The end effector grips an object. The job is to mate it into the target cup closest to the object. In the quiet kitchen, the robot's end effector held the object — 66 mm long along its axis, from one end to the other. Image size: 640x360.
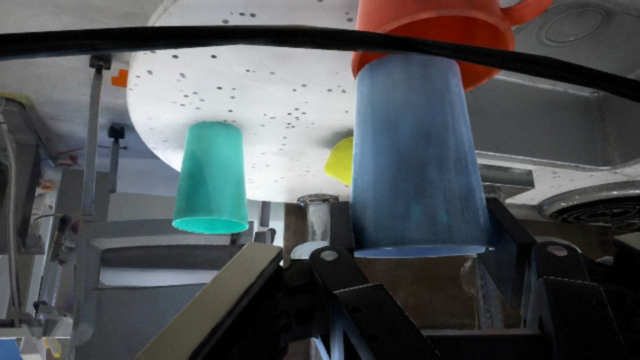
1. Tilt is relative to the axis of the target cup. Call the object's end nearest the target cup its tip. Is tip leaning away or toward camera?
toward
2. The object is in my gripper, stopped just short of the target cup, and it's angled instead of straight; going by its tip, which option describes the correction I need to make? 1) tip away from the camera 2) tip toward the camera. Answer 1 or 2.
1
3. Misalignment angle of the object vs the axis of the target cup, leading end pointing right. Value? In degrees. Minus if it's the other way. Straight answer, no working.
1.4
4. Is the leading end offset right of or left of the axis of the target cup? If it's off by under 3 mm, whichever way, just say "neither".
Left
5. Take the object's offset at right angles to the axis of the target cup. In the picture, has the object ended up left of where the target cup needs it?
Yes
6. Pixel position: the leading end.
(406, 75)
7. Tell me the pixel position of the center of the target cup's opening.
(430, 64)
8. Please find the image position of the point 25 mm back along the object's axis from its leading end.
(411, 138)
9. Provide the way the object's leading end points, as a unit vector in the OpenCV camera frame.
[-0.02, -0.97, 0.23]
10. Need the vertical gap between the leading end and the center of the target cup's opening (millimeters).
3
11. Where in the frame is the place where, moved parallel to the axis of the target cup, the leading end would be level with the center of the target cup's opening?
(406, 68)
